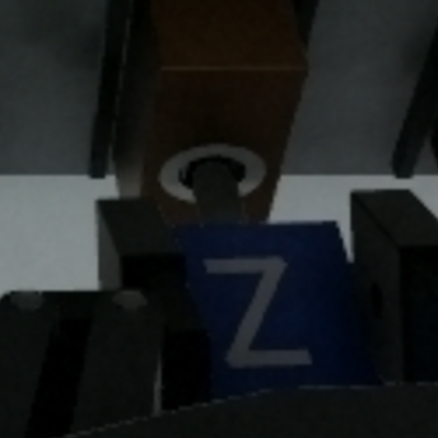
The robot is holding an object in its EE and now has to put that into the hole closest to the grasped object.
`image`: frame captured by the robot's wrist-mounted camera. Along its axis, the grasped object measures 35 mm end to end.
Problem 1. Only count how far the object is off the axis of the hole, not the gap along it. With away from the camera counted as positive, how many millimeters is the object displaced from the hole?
-2.1 mm

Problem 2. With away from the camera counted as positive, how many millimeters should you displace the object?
2.1 mm

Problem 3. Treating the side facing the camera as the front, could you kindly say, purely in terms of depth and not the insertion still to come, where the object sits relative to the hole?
In front of it

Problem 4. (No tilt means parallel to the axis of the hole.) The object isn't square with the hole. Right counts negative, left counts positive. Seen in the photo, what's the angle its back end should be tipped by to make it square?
3°

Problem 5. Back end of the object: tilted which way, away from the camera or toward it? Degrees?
Toward the camera, 4°

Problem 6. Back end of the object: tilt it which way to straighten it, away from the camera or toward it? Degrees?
Away from the camera, 4°

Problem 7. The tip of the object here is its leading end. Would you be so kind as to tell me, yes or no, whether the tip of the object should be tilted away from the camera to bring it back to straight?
No
